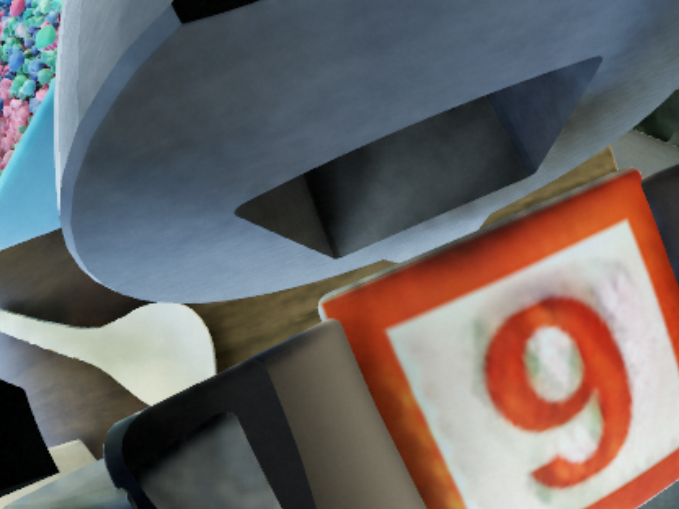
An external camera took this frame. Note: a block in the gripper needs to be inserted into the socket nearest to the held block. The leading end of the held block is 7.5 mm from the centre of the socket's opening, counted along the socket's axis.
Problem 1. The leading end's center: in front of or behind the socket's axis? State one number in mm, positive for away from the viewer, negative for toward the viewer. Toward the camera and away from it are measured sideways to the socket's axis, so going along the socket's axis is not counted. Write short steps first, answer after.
Leading end at (458, 243), socket at (431, 184)
Gap along the axis ≈ 7.5 mm
Pushed straight in, it lands at (431, 183)
Its miss has a component of 0.9 px toward the viewer
Scale that way ≈ 2.46 px/mm
Offset = 0.9 / 2.46 = 0.4 mm
So: -0.4
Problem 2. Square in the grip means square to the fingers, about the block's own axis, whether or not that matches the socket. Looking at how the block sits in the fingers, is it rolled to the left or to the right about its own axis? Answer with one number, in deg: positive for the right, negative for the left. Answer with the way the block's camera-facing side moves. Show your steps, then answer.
Across its leading end, its midline runs from (332, 296) to (569, 196)
Square in the fingers, that would run from (335, 296) to (575, 193)
So it's rolled about 8° to the right
So: 8
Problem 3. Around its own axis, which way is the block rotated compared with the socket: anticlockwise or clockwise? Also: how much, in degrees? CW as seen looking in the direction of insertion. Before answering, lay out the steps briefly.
Across its leading end, its midline runs from (332, 296) to (569, 196)
Matched to the socket, that would run from (335, 296) to (575, 193)
So it's rolled about 8° clockwise
So: 8° clockwise
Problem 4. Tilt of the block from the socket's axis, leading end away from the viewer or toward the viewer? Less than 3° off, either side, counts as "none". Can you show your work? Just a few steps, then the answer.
If it were straight, the block would be seen about 83° from end-on
It's seen about 88° from end-on
Its tail end leans 88 - 83 = 5° away from the viewer, so its leading end points toward the viewer
So: toward
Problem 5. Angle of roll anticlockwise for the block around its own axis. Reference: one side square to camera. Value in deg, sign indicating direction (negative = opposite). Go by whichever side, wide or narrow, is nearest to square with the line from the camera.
-12
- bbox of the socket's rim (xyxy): [224, 53, 606, 259]
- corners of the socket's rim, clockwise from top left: (224, 210), (606, 53), (533, 175), (336, 259)
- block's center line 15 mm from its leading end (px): (510, 367)
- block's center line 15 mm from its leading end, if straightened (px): (512, 369)
